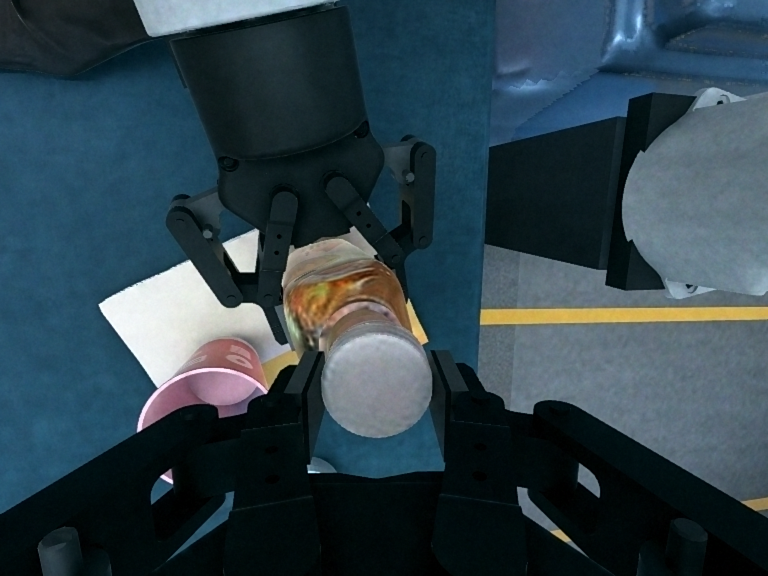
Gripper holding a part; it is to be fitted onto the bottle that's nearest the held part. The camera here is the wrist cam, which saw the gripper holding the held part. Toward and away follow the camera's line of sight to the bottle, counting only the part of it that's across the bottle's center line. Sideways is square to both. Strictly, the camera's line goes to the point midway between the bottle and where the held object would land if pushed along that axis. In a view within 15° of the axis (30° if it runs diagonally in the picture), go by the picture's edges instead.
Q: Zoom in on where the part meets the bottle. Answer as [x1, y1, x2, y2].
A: [290, 300, 450, 460]
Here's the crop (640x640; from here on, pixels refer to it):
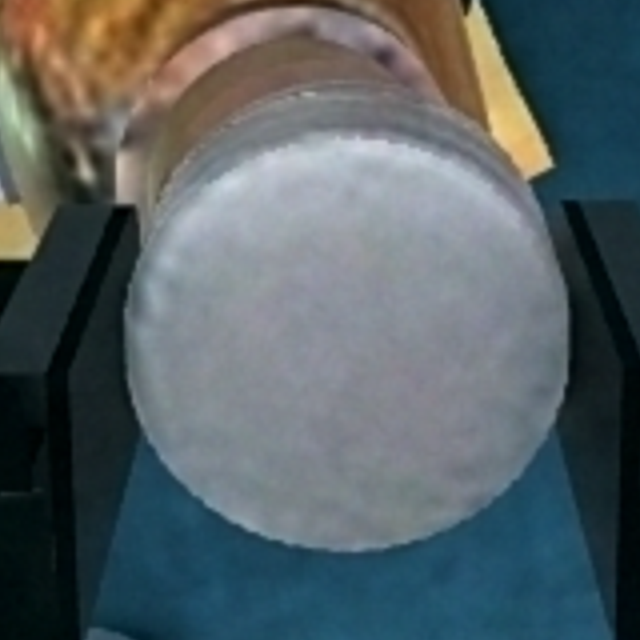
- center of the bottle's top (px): [309, 210]
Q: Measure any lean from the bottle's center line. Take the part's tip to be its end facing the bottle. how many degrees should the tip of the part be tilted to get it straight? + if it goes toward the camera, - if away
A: +6°
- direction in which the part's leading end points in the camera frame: [-0.02, -0.20, 0.98]
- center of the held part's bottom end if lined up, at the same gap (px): [346, 275]
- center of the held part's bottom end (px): [347, 275]
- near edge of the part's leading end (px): [254, 99]
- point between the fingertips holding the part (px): [347, 329]
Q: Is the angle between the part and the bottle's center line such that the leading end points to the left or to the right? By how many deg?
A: 11° right
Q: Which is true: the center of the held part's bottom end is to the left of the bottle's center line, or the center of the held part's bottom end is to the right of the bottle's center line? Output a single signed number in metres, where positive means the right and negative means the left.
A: 0.0001
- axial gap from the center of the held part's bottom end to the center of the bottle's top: 0.0178 m
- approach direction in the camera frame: [-0.23, -0.20, 0.95]
